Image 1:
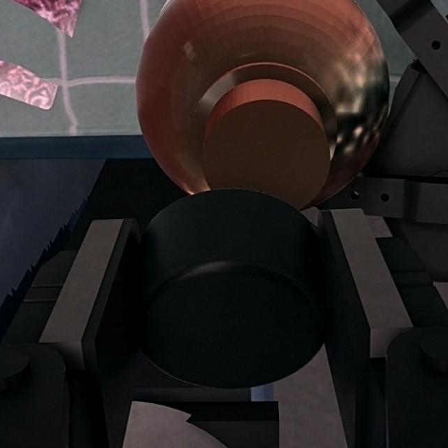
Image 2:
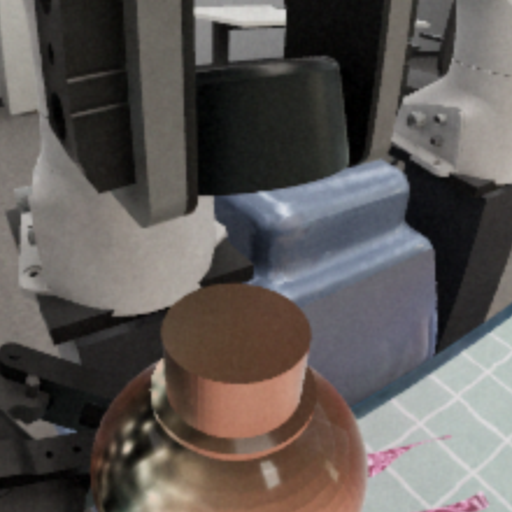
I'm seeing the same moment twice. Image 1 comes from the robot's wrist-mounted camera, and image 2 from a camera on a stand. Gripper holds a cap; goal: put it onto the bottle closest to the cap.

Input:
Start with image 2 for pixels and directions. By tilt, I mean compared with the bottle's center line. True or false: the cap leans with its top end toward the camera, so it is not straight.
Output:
False

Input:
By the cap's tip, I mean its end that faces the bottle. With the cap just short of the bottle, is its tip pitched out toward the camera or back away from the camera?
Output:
Out toward the camera

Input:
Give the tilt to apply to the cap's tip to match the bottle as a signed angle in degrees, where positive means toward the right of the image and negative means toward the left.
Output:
-9°

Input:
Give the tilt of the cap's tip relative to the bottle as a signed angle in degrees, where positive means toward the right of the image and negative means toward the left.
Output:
+9°

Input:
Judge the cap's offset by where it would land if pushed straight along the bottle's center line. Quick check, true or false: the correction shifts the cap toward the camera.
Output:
True

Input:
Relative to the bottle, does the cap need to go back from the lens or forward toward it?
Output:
Forward toward the lens, 10.0 mm.

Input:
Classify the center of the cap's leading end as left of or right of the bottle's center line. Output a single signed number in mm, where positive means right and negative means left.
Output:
1.3
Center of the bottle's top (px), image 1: (266, 161)
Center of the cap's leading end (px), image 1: (230, 257)
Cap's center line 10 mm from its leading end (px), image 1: (230, 302)
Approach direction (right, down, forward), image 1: [0.02, -0.40, 0.92]
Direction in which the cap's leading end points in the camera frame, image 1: [-0.01, -0.62, 0.78]
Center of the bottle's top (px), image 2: (236, 328)
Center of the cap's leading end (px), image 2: (251, 170)
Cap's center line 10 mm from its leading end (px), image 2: (243, 107)
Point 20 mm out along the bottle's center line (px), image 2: (240, 223)
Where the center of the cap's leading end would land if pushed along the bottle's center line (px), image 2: (245, 292)
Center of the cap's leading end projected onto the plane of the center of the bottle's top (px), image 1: (232, 196)
